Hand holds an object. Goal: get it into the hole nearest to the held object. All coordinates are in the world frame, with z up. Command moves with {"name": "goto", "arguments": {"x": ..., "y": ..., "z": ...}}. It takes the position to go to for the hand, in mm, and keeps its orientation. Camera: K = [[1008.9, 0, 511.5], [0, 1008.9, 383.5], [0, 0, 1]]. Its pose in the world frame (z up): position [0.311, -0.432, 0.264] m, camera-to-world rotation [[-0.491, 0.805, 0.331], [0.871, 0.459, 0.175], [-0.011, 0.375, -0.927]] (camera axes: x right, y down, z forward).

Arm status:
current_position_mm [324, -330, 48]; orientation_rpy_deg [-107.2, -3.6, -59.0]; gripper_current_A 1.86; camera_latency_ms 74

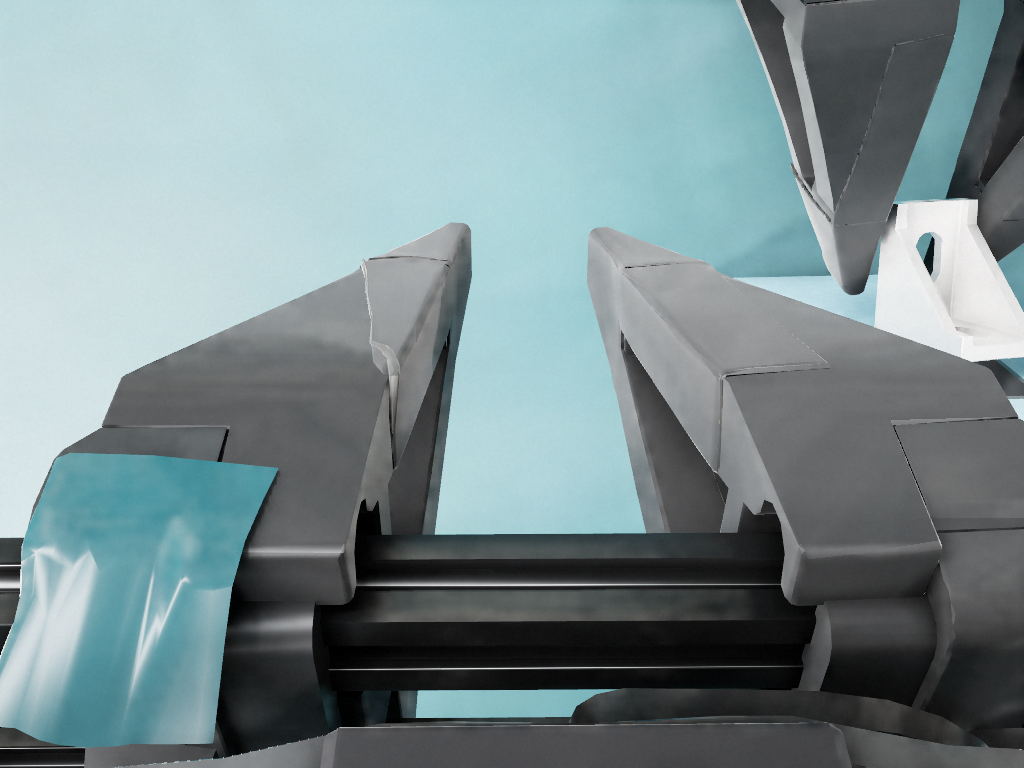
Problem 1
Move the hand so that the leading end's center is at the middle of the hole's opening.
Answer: {"name": "goto", "arguments": {"x": 329, "y": -327, "z": 45}}
